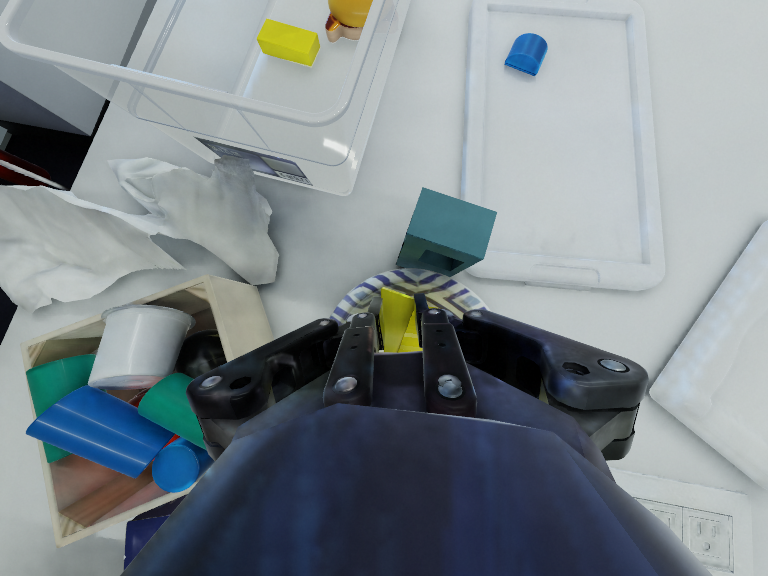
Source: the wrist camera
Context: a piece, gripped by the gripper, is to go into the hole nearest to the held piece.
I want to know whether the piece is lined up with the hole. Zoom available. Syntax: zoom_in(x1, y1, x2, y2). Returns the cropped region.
zoom_in(330, 200, 480, 350)
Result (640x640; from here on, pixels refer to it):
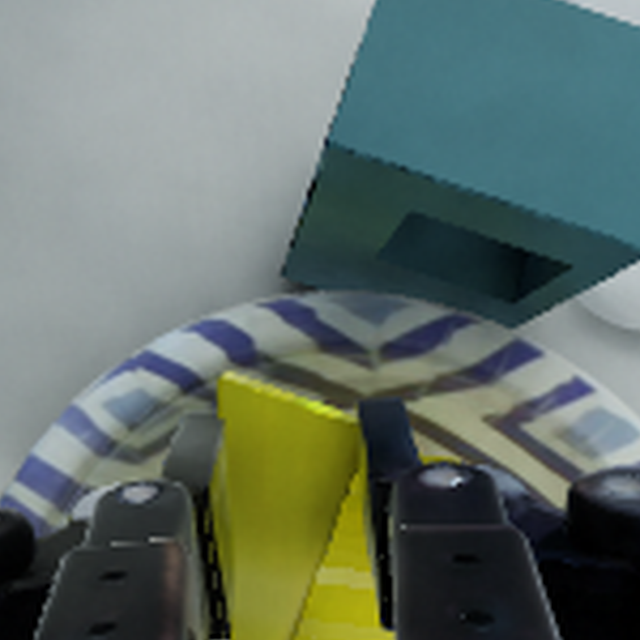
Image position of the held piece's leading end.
(292, 397)
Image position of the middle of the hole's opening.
(466, 261)
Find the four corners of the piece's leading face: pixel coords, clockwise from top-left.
(218, 374), (225, 369), (355, 416), (372, 430)
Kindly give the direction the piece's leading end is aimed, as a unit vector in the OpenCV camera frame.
[0.34, -0.94, -0.04]
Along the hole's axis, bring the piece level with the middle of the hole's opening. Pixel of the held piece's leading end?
(352, 217)
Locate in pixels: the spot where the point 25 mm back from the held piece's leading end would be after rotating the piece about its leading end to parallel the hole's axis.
(245, 538)
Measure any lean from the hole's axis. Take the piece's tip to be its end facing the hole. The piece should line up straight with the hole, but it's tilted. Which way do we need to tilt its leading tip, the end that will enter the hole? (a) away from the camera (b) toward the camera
a
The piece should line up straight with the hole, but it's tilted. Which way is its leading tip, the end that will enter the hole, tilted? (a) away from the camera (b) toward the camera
b
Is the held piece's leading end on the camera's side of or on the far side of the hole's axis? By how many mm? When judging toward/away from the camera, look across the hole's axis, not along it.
Unclear from this view: somewhere between 9 mm to the camera's side and 1 mm to the far side. A closer look or another angle would help.
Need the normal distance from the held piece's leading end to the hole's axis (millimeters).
22 mm
